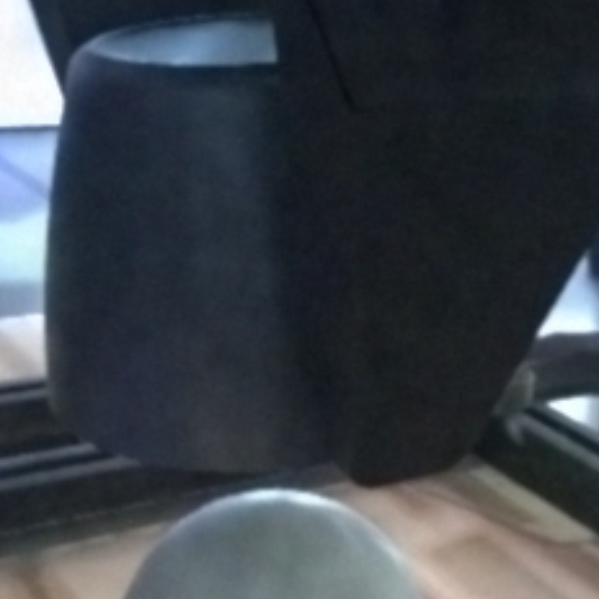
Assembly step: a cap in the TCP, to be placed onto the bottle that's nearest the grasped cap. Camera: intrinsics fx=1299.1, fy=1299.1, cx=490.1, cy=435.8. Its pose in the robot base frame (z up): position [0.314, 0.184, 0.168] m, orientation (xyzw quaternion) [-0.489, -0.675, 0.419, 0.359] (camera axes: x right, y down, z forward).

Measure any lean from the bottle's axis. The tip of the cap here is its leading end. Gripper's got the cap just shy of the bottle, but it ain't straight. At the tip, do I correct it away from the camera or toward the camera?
Toward

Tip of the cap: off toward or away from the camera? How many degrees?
Away, 2°

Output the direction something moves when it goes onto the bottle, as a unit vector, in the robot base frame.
[0.00, 0.00, -1.00]

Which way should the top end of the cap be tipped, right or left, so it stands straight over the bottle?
It should be tipped right.

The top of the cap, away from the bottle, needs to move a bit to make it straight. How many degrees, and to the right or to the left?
6° to the right

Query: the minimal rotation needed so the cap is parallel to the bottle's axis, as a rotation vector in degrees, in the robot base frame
[-4, -5, 0]

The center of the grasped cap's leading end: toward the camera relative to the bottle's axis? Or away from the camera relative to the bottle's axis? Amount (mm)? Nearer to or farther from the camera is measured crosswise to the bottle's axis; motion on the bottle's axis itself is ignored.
2.8 mm toward

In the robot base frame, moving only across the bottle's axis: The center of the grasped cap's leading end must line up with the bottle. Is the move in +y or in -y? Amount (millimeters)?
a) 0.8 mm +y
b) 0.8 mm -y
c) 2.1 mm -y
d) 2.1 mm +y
c

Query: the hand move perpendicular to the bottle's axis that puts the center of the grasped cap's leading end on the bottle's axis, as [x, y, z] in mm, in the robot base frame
[-2.2, -2.1, 0.0]
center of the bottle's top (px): [276, 506]
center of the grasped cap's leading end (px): [289, 366]
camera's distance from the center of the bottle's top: 13.8 cm
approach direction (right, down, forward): [-0.08, 0.92, 0.39]
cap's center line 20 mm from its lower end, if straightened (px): [292, 161]
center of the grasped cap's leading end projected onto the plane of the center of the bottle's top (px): [286, 519]
